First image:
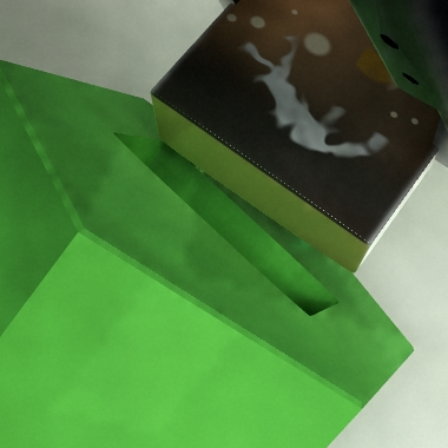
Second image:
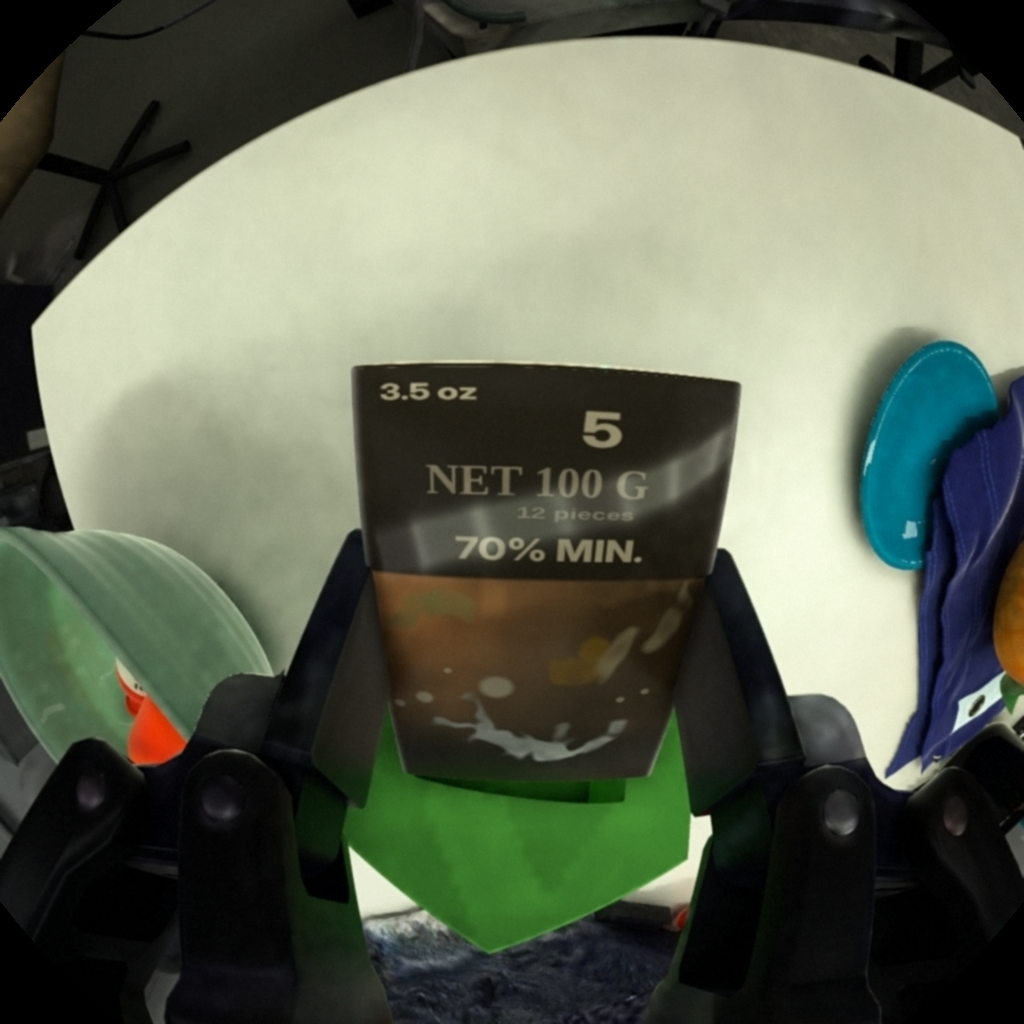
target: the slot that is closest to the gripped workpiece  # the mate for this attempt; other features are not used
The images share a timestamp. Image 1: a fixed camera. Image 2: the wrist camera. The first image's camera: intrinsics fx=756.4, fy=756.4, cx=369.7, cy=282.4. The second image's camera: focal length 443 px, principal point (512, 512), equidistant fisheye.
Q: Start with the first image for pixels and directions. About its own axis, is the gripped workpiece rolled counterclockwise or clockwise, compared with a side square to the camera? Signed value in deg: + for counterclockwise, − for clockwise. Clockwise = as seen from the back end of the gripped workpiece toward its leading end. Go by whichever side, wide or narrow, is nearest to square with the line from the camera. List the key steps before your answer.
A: Across its leading end, its midline runs from (153, 117) to (361, 262)
Square to the camera, that would run from (153, 106) to (354, 268)
So it's rolled about 12° clockwise
Final answer: -12

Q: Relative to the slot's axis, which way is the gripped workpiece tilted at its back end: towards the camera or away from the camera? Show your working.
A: If it were straight, the gripped workpiece would be seen about 77° from end-on
It's seen about 109° from end-on
Its back end leans 109 - 77 = 32° away from the camera, so its leading end points towards the camera
Final answer: away

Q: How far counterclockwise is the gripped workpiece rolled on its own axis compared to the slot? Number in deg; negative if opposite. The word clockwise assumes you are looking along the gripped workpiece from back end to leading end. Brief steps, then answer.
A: Across its leading end, its midline runs from (153, 117) to (361, 262)
Matched to the slot, that would run from (155, 122) to (362, 258)
So it's rolled about 5° counterclockwise
Final answer: 5

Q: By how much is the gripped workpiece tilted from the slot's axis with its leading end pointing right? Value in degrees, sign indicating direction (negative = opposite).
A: 0

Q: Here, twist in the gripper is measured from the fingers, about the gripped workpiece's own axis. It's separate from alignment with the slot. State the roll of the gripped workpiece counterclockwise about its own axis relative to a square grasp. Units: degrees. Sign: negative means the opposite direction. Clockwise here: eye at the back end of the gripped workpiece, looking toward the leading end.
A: 1
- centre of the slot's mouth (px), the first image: (231, 221)
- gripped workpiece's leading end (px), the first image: (257, 189)
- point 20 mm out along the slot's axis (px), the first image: (295, 142)
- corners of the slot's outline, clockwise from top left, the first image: (109, 131), (168, 141), (341, 301), (308, 317)
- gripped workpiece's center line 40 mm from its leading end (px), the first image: (369, 49)
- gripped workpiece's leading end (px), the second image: (527, 745)
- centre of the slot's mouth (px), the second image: (522, 749)
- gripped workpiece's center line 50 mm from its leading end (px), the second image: (541, 525)
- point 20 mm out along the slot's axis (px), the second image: (537, 736)
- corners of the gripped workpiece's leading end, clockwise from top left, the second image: (420, 706), (632, 710), (650, 778), (402, 775)
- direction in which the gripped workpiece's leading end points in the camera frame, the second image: [-0.02, 0.94, 0.35]
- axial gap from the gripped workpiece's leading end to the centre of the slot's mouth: 8.2 mm
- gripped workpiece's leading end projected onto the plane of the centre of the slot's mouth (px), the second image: (521, 750)
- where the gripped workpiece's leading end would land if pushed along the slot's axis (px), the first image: (231, 221)
